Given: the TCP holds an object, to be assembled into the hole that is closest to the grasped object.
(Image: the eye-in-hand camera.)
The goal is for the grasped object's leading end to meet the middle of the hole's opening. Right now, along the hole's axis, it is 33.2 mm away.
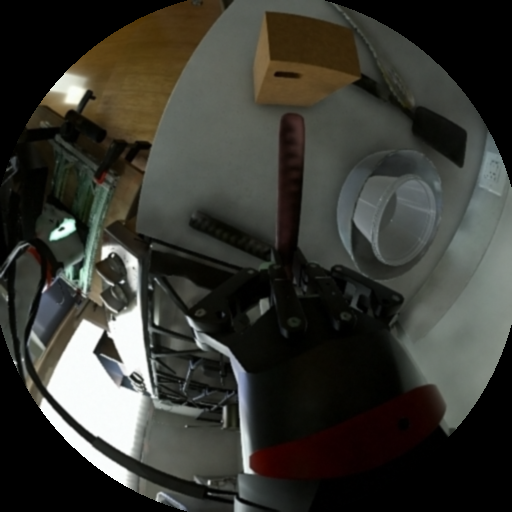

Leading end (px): x=291, y=113
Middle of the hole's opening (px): x=288, y=75
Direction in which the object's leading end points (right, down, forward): [-0.03, -0.82, -0.57]
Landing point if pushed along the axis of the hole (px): x=289, y=75
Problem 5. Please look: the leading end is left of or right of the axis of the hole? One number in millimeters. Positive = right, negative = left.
+0.4
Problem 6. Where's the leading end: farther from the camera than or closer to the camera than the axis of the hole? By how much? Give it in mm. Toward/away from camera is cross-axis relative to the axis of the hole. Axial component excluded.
Farther, 0.2 mm
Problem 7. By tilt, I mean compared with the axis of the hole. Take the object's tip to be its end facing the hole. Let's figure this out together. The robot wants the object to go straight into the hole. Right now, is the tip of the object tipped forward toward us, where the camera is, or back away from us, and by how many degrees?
Forward toward us, 4 degrees.
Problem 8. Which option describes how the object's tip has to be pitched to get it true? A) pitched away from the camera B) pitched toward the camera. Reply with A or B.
A
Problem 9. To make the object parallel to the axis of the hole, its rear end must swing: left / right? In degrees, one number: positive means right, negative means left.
+1
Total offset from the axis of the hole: 0.5 mm
